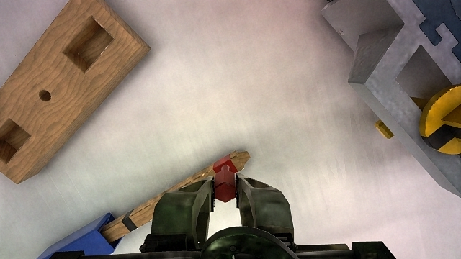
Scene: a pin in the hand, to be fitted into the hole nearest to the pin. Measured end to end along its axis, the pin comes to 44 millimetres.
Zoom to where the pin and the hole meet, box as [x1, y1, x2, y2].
[180, 110, 280, 210]
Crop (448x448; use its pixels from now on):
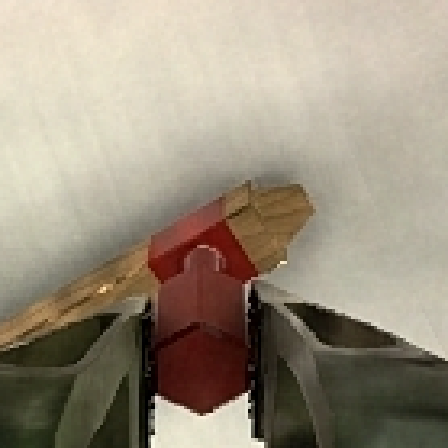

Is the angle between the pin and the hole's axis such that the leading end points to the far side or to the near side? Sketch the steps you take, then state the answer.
If it were straight, the pin would be seen about 24° from end-on
It's seen about 28° from end-on
Its back end leans 28 - 24 = 4° to the far side, so its leading end points to the near side
So: Near side

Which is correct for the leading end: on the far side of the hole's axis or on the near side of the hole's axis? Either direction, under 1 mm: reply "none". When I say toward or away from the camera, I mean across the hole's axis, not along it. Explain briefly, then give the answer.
Leading end at [202, 250], hole at [204, 270]
Gap along the axis ≈ 5.0 mm
Pushed straight in, it lands at [203, 241]
Its miss has a component of 28.8 px to the near side
Scale that way ≈ 4.23 px/mm
Offset = 28.8 / 4.23 = 6.8 mm
So: Near side

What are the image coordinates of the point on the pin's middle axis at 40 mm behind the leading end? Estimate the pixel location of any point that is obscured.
[200, 359]

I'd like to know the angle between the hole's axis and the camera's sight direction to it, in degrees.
25 degrees

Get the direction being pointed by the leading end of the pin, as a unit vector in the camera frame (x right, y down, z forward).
[-0.02, -0.32, 0.95]

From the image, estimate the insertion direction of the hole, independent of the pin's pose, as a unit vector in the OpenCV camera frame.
[0.00, -0.25, 0.97]

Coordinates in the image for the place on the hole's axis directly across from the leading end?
[203, 280]

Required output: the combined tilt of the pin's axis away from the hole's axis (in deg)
5 degrees
